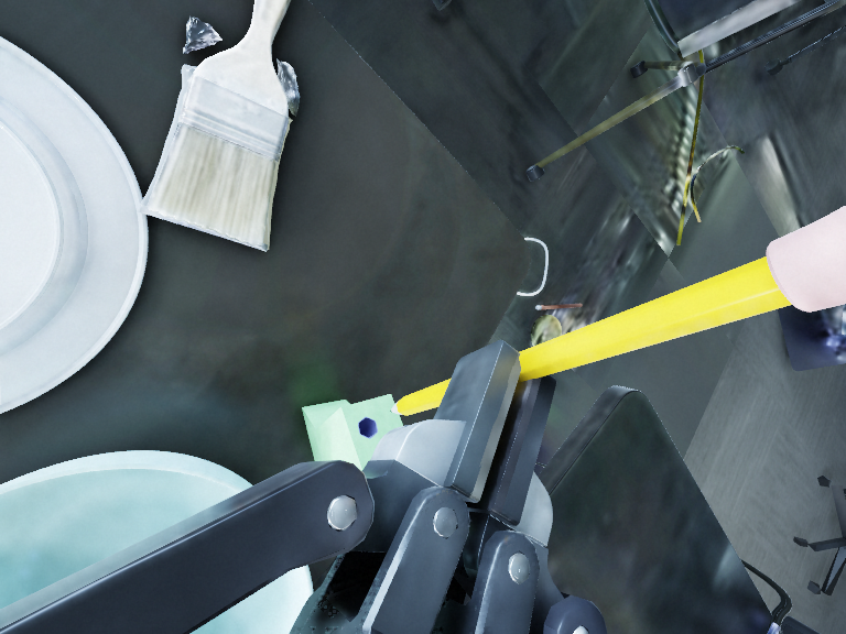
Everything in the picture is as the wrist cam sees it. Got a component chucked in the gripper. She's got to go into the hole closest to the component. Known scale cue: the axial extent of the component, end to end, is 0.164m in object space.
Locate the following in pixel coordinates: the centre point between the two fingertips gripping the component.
(504, 366)
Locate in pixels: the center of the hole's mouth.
(367, 427)
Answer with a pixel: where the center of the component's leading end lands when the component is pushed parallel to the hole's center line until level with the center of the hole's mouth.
(367, 427)
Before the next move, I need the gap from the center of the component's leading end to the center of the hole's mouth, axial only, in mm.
23.6
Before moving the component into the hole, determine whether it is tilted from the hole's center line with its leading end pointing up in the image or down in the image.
up
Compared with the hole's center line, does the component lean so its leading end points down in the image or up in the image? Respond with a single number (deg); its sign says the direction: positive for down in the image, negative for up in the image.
-12.0
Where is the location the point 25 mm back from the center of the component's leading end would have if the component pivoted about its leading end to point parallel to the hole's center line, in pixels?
(420, 389)
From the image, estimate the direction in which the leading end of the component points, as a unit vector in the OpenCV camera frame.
[-0.46, 0.33, 0.82]
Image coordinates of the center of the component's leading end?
(390, 411)
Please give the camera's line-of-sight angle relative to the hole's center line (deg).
29.8
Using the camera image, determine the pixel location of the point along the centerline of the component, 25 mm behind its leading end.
(416, 402)
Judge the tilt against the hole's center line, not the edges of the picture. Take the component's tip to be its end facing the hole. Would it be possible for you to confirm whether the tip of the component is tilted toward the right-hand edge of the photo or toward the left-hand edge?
It is tilted toward the right-hand edge.
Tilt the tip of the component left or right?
Left
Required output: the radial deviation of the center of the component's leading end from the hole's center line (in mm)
0.1
